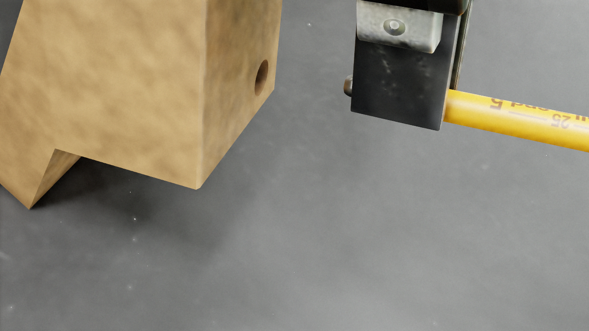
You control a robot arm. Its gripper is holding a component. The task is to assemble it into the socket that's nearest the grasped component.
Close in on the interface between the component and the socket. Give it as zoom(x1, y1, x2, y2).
zoom(230, 0, 360, 130)
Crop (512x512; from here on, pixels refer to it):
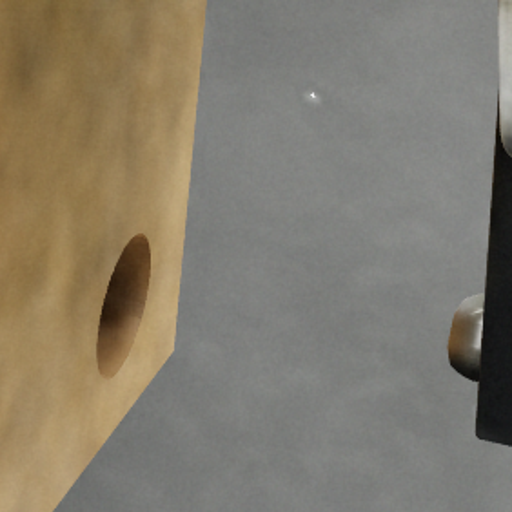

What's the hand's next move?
Swing the component's back end 2 deg toward the bottom of the picture and 2 deg to the far side, pivoting on its leading end. Move the component 3.5 mm toward the bottom of the picture and 1.7 mm to the far side. Then guide it straight in.
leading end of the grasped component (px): [455, 331]
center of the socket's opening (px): [124, 306]
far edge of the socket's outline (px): [143, 311]
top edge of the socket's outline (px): [142, 233]
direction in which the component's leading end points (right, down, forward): [-0.94, -0.22, 0.25]
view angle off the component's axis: 78 deg
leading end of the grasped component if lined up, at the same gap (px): [446, 388]
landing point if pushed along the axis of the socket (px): [130, 250]
